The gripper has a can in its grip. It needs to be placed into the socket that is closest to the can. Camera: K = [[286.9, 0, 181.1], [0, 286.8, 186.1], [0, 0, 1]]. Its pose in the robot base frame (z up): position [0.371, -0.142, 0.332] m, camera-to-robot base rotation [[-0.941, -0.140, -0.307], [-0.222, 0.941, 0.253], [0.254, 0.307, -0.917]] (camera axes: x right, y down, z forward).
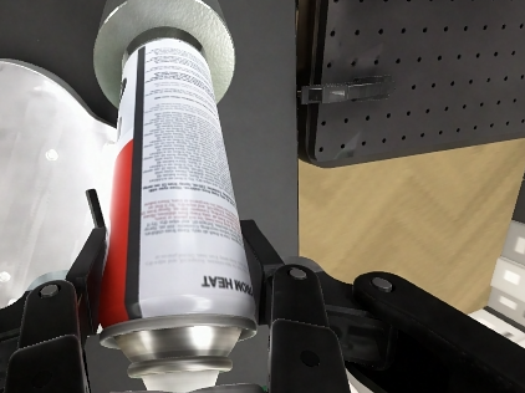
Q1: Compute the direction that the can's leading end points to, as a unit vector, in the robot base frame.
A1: [-0.01, -0.61, -0.79]
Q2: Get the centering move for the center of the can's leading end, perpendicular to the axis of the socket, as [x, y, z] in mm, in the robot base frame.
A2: [0.3, -0.1, 0.0]
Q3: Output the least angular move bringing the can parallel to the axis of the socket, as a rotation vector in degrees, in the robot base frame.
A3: [3, 0, 0]
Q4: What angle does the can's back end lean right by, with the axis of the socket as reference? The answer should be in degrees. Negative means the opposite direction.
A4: 0
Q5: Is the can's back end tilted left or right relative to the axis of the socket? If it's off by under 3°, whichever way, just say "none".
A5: none
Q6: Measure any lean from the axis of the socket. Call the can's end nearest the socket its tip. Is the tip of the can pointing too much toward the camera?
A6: Yes
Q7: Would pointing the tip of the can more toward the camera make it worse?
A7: Yes
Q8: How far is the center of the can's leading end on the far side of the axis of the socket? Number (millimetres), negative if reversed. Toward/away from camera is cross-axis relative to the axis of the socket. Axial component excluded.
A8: 0.2
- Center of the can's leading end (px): [166, 79]
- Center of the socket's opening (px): [165, 71]
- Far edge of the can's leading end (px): [168, 112]
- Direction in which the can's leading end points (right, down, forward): [-0.06, -0.82, 0.58]
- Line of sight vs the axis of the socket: 30°
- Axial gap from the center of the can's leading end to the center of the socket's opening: 8.0 mm
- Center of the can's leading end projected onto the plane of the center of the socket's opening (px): [166, 72]
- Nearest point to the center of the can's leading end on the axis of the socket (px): [166, 78]
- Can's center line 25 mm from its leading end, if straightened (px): [168, 104]
